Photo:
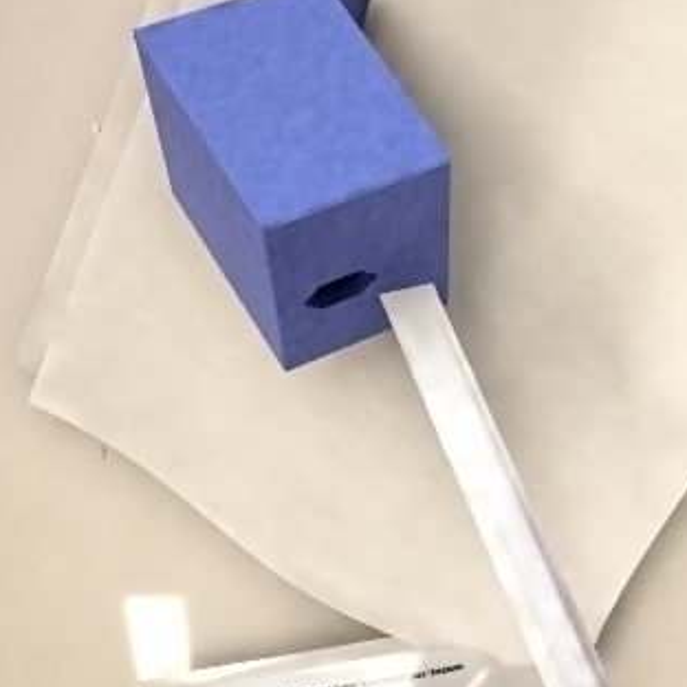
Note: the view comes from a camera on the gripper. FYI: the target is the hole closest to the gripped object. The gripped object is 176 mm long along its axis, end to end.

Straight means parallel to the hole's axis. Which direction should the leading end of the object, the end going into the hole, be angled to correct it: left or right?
left
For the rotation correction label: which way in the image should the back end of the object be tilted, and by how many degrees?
Right, 9°
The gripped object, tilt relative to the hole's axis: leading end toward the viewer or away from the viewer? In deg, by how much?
away, 5°
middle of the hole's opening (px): [341, 289]
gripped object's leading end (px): [406, 289]
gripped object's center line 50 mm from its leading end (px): [521, 555]
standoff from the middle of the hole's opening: 5.8 mm
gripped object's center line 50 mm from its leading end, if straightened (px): [576, 540]
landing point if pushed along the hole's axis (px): [388, 262]
